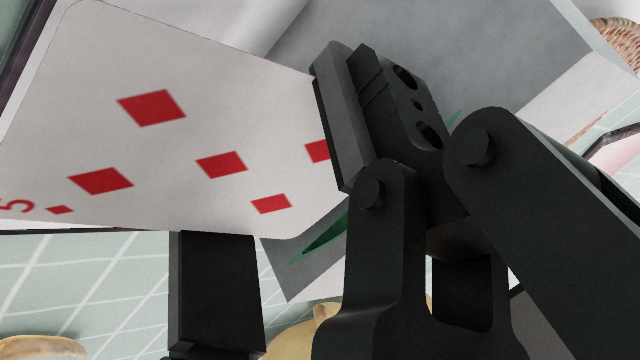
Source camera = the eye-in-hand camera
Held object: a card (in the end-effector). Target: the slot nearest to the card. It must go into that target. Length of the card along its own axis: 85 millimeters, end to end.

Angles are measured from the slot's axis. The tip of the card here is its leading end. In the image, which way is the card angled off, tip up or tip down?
Tip down
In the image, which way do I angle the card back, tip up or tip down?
Tip up
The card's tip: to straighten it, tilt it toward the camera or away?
Away, by 4°.
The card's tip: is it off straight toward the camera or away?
Toward, by 4°.
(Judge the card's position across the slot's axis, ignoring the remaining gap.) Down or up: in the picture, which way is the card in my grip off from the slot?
up
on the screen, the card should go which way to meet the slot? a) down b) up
a
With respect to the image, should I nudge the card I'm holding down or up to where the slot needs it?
down
